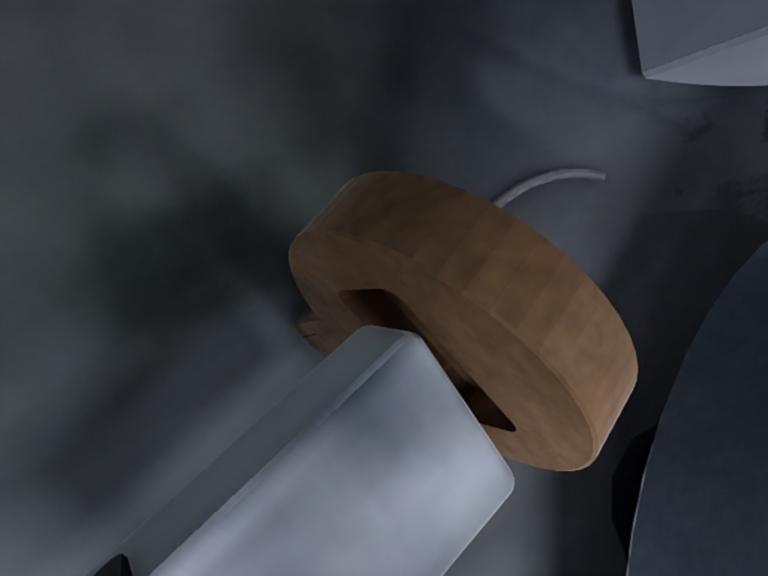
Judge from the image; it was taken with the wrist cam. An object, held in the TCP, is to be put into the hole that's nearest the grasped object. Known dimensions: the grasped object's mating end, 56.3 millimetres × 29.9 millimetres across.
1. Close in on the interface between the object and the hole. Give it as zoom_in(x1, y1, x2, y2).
zoom_in(250, 106, 720, 576)
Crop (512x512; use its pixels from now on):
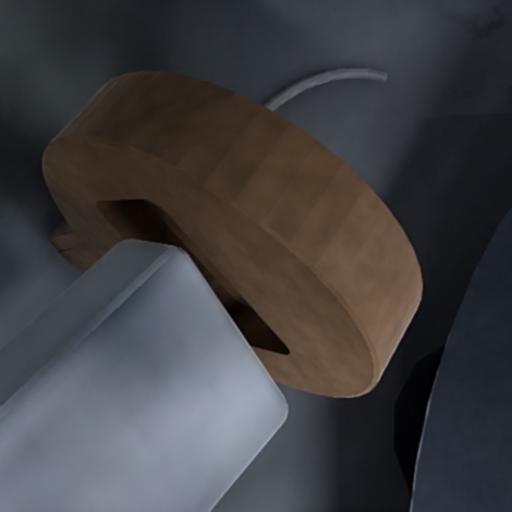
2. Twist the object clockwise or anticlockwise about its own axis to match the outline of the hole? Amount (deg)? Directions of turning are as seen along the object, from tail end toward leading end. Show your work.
Across its leading end, its midline runs from [155, 237] to [261, 391]
Matched to the hole, that would run from [155, 237] to [262, 391]
So it's rolled about 0°
=> 0°
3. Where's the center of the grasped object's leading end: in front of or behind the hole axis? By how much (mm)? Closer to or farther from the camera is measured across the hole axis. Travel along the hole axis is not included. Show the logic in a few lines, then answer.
Leading end at [211, 318], hole at [191, 278]
Gap along the axis ≈ 5.4 mm
Pushed straight in, it lands at [223, 301]
Its miss has a component of 0.5 px away from the viewer
Scale that way ≈ 1.23 px/mm
Offset = 0.5 / 1.23 = 0.4 mm
=> 0.4 mm behind
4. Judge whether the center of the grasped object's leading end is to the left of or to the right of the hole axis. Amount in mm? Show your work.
Leading end at [211, 318], hole at [191, 278]
Gap along the axis ≈ 5.4 mm
Pushed straight in, it lands at [223, 301]
Its miss has a component of 39.2 px to the right
Scale that way ≈ 3.96 px/mm
Offset = 39.2 / 3.96 = 9.9 mm
=> 9.9 mm right
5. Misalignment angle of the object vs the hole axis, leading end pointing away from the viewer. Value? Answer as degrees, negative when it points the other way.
+1
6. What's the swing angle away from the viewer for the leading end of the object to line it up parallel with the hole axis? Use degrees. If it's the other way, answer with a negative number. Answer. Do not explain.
-1
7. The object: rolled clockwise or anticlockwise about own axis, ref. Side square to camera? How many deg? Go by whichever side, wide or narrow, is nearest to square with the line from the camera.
32° clockwise
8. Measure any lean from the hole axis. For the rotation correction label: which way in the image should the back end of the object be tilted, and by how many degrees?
Right, 9°
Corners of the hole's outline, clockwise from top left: [88, 200], [154, 198], [298, 359], [219, 337]
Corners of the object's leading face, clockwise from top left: [129, 233], [185, 242], [296, 407], [231, 377]
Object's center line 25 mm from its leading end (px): [142, 391]
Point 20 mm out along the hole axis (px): [146, 341]
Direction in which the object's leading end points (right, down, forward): [0.70, -0.62, 0.36]
